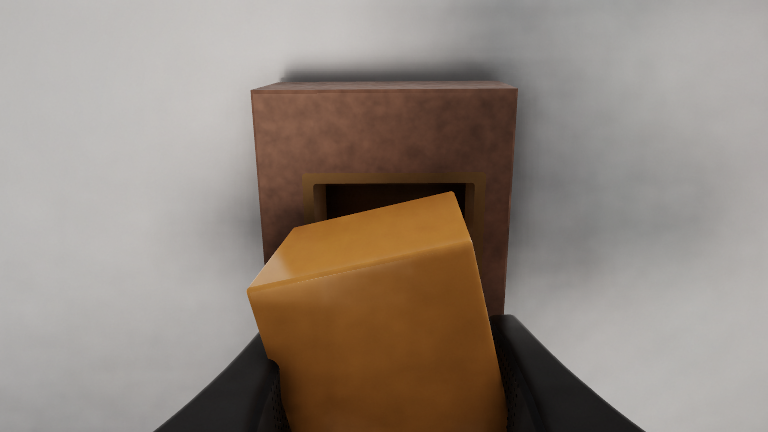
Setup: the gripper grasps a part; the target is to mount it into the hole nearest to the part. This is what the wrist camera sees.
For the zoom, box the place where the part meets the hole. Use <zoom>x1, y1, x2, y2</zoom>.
<zoom>190, 72, 550, 432</zoom>
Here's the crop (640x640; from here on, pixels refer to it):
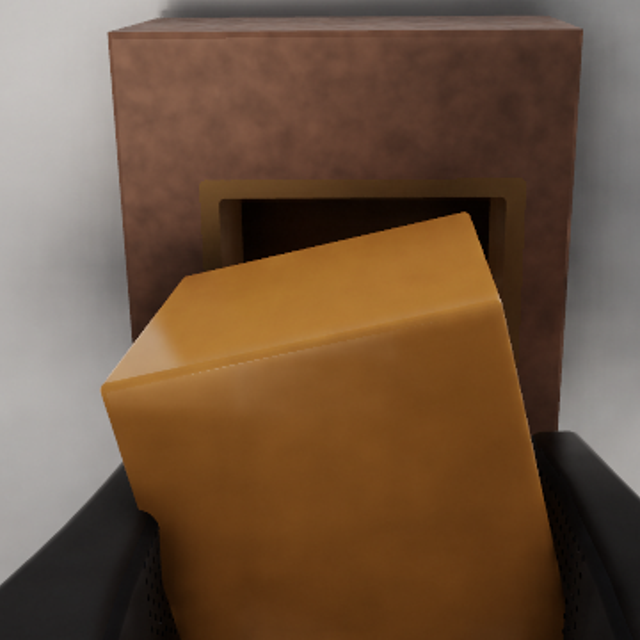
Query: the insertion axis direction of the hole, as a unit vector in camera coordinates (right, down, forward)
[0.04, -0.30, 0.95]
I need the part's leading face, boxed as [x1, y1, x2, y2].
[180, 210, 525, 530]
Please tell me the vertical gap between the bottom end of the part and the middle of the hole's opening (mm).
9.4
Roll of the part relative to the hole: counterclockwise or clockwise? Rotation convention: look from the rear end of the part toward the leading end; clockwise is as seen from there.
counterclockwise
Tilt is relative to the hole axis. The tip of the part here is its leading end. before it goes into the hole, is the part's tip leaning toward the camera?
no
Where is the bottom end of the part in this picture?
x=356, y=378
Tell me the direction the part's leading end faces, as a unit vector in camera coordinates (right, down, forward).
[0.05, -0.25, 0.97]
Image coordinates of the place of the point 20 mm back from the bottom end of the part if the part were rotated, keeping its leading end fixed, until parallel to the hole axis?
x=351, y=448
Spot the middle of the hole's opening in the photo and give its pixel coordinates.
x=361, y=331
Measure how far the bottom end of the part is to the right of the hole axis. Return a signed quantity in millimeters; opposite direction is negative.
-0.3
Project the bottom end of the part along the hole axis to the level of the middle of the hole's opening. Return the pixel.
x=358, y=352
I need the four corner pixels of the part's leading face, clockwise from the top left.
x=180, y=274, x=468, y=210, x=525, y=478, x=255, y=530
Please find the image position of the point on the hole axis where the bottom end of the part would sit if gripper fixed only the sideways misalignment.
x=360, y=356
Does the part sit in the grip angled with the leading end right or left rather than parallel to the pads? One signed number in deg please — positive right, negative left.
2
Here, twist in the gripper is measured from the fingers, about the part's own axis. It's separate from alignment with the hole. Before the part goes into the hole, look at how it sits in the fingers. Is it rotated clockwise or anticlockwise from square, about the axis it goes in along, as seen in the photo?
It's rotated anticlockwise from square.
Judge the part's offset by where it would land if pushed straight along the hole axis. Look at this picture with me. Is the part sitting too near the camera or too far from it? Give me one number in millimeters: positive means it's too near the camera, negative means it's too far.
-3.3 mm
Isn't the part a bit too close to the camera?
No
